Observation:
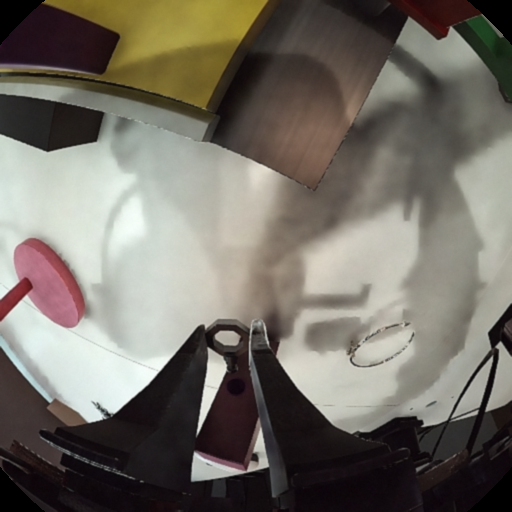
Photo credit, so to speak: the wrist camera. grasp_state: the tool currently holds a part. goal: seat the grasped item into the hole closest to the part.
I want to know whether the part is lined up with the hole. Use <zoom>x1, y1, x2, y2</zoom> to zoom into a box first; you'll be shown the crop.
<zoom>170, 320, 270, 420</zoom>
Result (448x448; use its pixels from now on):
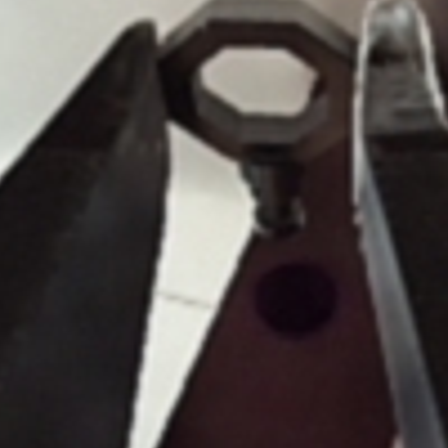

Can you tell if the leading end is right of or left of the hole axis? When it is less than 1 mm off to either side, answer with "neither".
neither

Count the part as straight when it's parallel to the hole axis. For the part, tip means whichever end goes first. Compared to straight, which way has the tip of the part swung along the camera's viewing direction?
Toward the camera

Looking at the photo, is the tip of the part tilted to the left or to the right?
To the left.

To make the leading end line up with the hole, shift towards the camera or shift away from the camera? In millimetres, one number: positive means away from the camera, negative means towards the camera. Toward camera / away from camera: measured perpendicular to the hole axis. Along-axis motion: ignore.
-7

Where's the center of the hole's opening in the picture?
[295, 297]

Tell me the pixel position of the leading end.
[280, 232]

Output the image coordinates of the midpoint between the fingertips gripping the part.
[263, 63]

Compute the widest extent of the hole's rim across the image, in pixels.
84 px

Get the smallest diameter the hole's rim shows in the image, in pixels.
71 px

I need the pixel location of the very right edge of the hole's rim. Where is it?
[337, 290]

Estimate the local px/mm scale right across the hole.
8.3

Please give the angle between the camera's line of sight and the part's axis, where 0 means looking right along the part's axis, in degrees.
38 degrees

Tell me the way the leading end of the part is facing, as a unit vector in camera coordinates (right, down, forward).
[0.01, 0.92, 0.39]

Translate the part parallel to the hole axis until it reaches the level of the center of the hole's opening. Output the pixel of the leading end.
[283, 248]

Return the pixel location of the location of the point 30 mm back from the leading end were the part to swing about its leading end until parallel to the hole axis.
[252, 79]
